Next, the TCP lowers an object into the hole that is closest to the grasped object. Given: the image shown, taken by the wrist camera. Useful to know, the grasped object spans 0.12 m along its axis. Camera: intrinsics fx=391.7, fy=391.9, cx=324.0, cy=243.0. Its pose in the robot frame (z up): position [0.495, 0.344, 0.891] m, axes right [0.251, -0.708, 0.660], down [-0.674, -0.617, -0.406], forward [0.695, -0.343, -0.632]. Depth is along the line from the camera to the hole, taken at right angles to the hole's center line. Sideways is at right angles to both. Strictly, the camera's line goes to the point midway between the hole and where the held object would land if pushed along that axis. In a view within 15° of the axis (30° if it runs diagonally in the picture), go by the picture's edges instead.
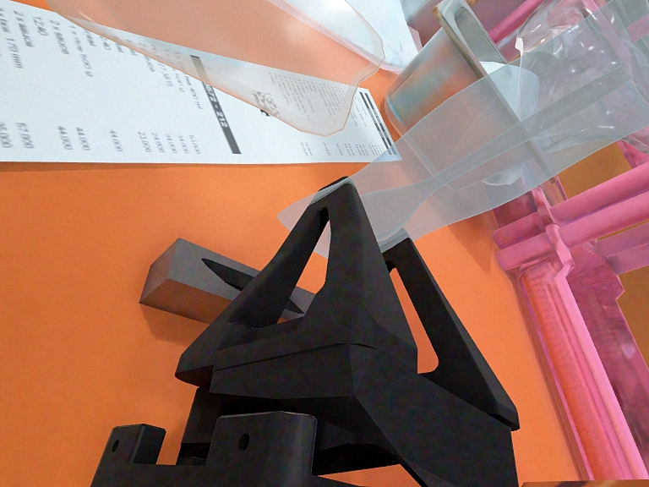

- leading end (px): [317, 250]
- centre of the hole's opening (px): [256, 287]
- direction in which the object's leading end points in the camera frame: [-0.75, 0.43, 0.51]
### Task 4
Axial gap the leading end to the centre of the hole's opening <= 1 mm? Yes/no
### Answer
no
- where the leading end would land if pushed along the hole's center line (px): [285, 269]
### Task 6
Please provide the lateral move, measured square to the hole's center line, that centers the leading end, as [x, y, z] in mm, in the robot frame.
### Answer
[-17.4, 8.5, 0.0]
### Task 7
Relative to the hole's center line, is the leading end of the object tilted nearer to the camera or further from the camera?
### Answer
nearer
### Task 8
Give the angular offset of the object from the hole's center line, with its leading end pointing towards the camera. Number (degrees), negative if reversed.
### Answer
9
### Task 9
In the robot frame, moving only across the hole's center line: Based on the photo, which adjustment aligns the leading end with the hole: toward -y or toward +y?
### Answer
+y
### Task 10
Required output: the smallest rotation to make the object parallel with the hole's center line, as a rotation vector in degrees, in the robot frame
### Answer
[-5, -7, 0]
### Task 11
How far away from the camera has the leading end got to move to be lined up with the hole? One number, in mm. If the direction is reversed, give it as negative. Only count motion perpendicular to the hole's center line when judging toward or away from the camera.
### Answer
-19.3
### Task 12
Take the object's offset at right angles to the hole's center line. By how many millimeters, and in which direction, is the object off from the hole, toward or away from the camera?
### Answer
19.3 mm away from the camera
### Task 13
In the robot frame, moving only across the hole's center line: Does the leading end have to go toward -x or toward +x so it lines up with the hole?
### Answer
-x
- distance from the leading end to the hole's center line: 19.3 mm
